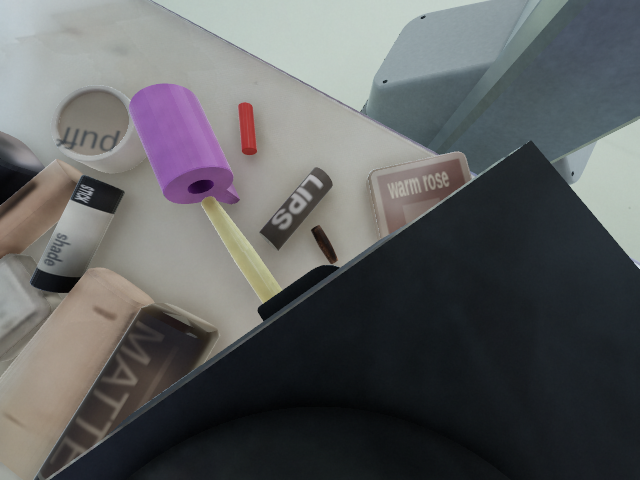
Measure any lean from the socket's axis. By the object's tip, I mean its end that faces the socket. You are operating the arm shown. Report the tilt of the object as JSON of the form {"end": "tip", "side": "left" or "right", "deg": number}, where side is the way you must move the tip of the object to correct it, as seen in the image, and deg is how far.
{"end": "tip", "side": "right", "deg": 10}
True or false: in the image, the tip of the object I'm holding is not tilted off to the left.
False
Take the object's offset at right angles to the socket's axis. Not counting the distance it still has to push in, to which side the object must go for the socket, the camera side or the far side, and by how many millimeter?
To the camera side, 3 mm.
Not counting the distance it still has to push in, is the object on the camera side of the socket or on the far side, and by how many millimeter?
On the far side, 3 mm.
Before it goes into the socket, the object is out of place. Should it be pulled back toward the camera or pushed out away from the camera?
Pulled back
